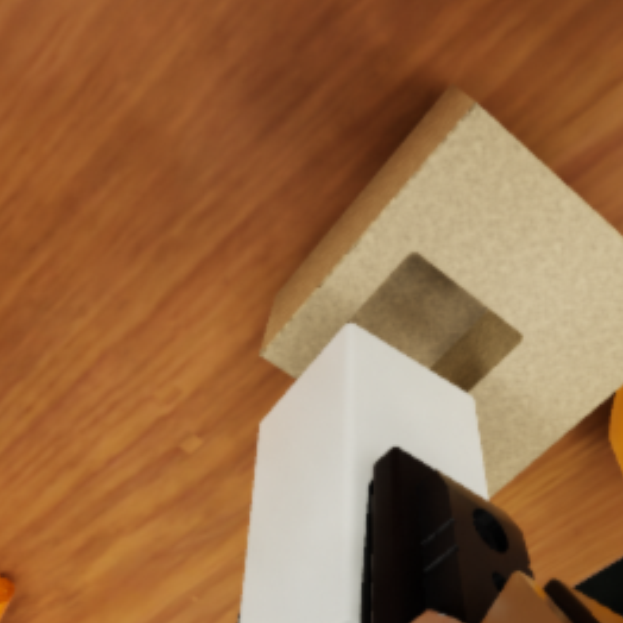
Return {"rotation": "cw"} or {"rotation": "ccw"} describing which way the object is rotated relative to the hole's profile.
{"rotation": "ccw"}
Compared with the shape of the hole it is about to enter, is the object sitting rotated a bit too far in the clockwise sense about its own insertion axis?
No
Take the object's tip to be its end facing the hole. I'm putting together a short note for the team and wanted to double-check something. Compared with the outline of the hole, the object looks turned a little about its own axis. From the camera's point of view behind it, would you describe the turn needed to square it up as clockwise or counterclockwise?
Clockwise
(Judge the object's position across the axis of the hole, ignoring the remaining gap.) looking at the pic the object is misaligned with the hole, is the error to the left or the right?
to the left
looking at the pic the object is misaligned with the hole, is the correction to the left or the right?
to the right
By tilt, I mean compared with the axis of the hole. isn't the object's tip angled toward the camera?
yes
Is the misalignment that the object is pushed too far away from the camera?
Yes
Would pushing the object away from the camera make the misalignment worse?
Yes
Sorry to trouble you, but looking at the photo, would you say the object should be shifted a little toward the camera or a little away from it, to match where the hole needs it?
toward
